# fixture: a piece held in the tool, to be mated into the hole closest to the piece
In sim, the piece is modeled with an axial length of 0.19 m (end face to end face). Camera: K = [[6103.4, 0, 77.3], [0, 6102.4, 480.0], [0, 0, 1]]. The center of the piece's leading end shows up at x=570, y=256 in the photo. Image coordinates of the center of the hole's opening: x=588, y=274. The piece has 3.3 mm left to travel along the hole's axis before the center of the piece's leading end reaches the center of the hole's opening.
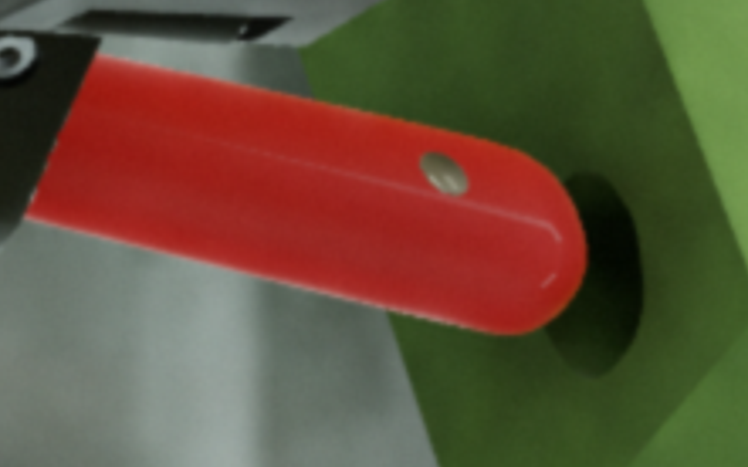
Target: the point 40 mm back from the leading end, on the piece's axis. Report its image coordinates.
x=166, y=159
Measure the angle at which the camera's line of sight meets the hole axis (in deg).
55°
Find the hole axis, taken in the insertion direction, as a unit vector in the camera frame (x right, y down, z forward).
[0.84, 0.17, 0.51]
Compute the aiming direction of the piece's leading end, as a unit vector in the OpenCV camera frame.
[0.84, 0.17, 0.51]
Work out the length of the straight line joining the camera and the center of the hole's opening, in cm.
51.0 cm
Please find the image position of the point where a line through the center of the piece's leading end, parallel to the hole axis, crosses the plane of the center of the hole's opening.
x=601, y=263
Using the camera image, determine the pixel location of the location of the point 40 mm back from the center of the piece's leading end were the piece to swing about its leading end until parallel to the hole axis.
x=165, y=158
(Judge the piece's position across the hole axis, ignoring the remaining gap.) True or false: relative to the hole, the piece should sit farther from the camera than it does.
True
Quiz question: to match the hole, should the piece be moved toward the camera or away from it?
Away from it
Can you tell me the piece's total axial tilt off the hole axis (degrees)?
0°
